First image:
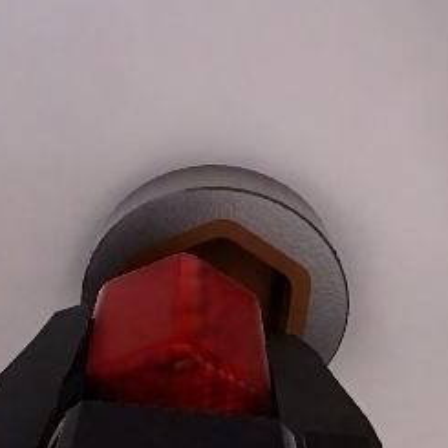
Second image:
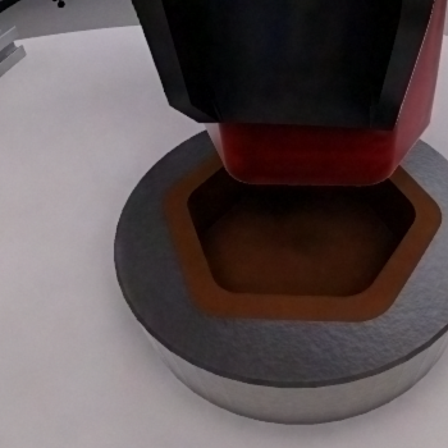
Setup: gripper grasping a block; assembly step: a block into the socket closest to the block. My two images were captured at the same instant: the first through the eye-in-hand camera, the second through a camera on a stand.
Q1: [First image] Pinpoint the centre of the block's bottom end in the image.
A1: (176, 327)
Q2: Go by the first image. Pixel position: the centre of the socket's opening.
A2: (211, 312)
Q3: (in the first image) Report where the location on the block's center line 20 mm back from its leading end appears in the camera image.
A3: (173, 373)
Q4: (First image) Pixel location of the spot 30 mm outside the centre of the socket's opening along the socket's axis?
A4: (212, 378)
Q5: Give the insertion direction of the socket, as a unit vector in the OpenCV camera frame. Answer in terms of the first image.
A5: [0.11, -0.40, 0.91]
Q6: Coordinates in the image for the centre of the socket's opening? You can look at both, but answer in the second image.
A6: (297, 206)
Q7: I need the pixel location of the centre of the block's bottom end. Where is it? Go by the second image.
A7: (311, 119)
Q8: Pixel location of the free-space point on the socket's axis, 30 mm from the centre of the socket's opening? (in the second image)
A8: (288, 61)
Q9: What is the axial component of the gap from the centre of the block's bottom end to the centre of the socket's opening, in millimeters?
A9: 14
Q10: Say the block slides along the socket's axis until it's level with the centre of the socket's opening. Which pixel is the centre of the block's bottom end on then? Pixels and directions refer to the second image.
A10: (313, 174)
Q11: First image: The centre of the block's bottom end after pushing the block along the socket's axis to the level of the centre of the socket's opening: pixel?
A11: (178, 300)
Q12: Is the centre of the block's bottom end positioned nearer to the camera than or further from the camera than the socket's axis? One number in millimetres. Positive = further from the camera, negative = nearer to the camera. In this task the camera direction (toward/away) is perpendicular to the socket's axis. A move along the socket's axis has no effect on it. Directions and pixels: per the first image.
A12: -3
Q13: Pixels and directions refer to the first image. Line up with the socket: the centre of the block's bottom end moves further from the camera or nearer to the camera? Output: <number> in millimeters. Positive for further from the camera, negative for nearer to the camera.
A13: 3
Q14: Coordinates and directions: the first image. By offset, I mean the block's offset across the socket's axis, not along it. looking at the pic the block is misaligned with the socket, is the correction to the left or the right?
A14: to the right
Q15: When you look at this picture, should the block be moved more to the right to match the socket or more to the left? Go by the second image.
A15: left
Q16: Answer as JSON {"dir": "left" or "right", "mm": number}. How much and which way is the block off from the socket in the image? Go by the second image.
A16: {"dir": "right", "mm": 3}
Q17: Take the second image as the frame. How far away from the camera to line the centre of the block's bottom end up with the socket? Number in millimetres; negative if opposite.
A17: -9
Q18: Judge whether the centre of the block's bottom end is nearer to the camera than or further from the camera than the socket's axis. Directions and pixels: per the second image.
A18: Further
